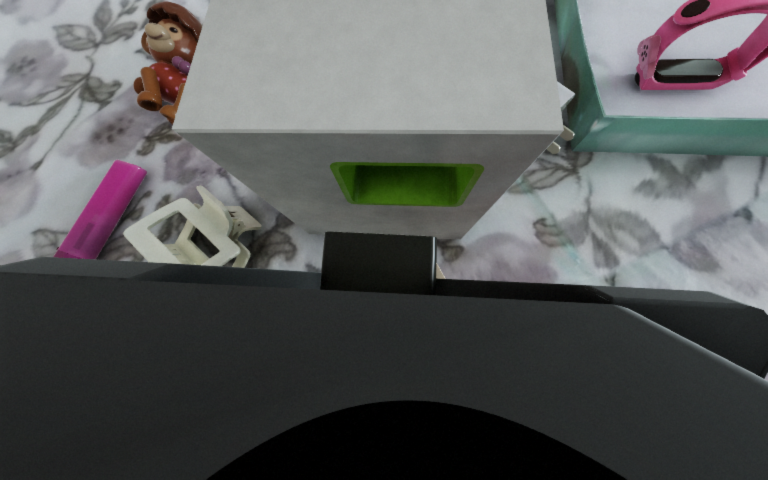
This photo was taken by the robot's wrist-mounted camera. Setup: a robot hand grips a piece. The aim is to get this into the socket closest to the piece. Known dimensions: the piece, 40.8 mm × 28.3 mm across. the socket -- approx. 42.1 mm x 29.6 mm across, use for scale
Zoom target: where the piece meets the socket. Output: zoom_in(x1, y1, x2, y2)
zoom_in(230, 60, 530, 360)
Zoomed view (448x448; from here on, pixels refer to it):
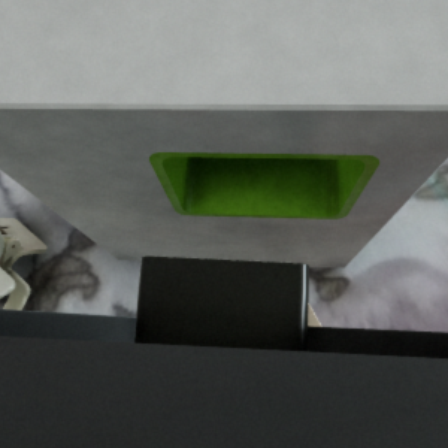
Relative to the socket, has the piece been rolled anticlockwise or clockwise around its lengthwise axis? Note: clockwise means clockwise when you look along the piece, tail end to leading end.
Clockwise
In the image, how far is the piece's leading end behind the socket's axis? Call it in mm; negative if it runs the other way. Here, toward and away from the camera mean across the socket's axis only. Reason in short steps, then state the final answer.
Leading end at (225,267), socket at (260,191)
Gap along the axis ≈ 14.9 mm
Pushed straight in, it lands at (228,216)
Its miss has a component of 26.0 px away from the viewer
Scale that way ≈ 1.58 px/mm
Offset = 26.0 / 1.58 = 16.5 mm
So: +16.5
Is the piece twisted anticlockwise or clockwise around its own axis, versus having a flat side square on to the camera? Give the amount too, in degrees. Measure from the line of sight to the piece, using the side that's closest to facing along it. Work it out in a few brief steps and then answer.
Across its leading end, its midline runs from (151,263) to (300,270)
Square to the camera, that would run from (150,263) to (300,271)
So it's rolled about 1° anticlockwise
So: Anticlockwise, 1°
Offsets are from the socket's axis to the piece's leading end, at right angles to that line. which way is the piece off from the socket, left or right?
left
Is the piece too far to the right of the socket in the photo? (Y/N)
N
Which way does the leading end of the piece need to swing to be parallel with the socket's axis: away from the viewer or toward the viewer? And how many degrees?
Away, 6°
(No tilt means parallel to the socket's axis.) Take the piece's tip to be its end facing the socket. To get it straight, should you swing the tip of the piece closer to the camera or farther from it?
farther
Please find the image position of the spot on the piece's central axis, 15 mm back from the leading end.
(222,322)
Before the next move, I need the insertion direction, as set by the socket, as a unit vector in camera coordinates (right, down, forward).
[0.05, -0.97, 0.24]
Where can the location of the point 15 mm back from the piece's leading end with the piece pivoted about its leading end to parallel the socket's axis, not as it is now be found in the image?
(222,322)
